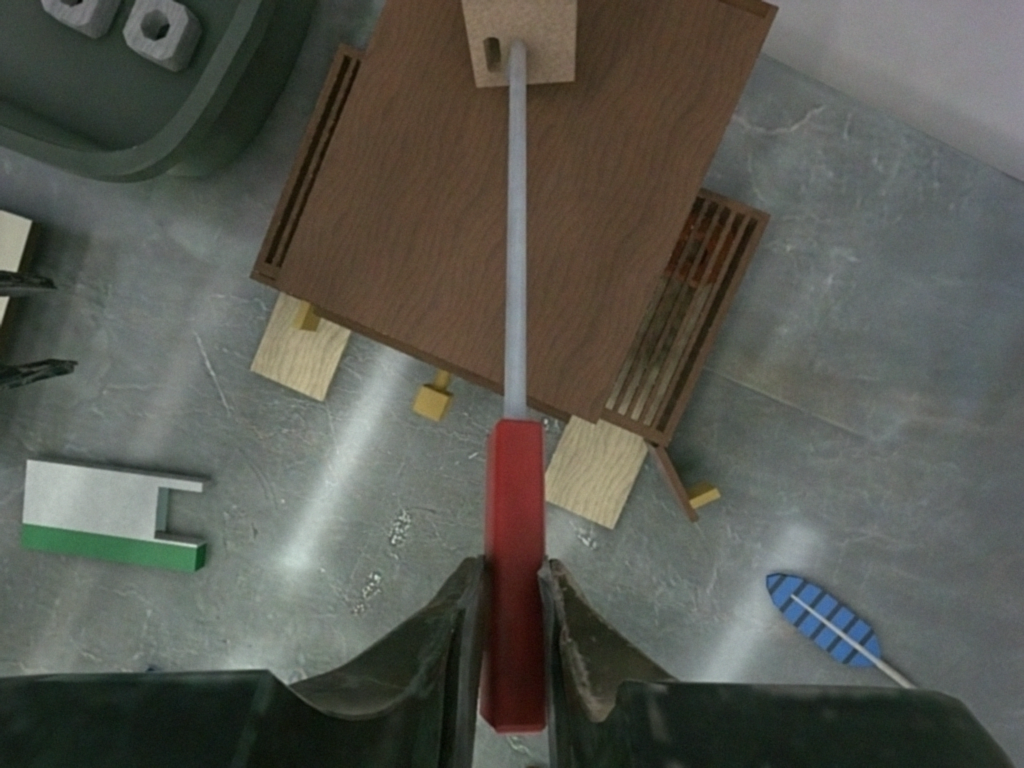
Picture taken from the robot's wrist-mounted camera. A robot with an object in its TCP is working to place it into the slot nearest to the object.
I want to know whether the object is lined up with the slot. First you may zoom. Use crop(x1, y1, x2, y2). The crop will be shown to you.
crop(440, 0, 630, 190)
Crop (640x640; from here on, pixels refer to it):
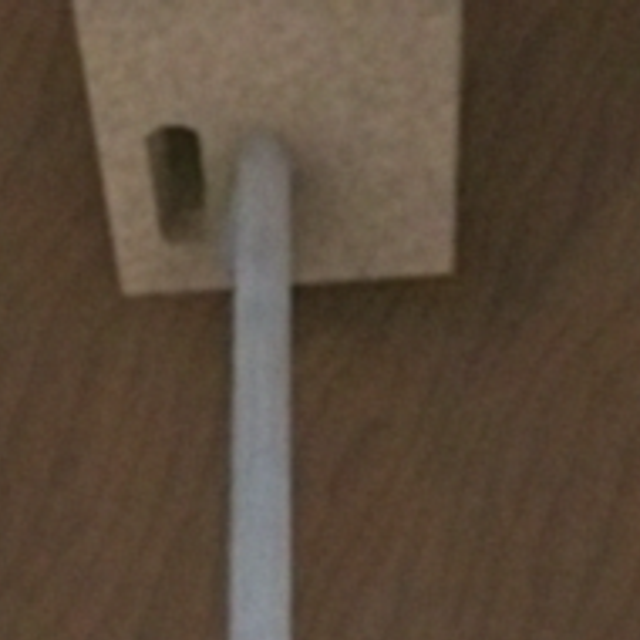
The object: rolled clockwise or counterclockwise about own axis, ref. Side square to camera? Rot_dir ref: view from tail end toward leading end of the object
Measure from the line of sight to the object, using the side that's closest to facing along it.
clockwise
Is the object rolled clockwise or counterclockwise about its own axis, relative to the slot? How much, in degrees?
clockwise, 16.9°
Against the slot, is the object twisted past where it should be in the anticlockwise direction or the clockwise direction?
clockwise
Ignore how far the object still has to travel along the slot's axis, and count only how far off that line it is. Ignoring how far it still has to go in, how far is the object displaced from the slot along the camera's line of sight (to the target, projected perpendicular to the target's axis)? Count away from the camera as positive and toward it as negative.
-1 mm
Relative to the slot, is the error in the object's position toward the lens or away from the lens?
Toward the lens
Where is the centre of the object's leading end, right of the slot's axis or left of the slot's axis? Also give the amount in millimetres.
right, 10 mm
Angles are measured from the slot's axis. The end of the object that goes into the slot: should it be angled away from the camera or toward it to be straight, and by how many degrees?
Toward the camera, 5.6°
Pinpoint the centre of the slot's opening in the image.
[178, 186]
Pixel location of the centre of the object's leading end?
[254, 197]
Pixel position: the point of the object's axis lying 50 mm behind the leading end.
[251, 484]
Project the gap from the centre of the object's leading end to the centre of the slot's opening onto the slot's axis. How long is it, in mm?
3 mm
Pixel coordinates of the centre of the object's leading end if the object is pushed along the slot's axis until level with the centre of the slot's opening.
[254, 180]
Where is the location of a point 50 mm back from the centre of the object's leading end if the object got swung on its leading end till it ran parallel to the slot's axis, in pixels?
[254, 517]
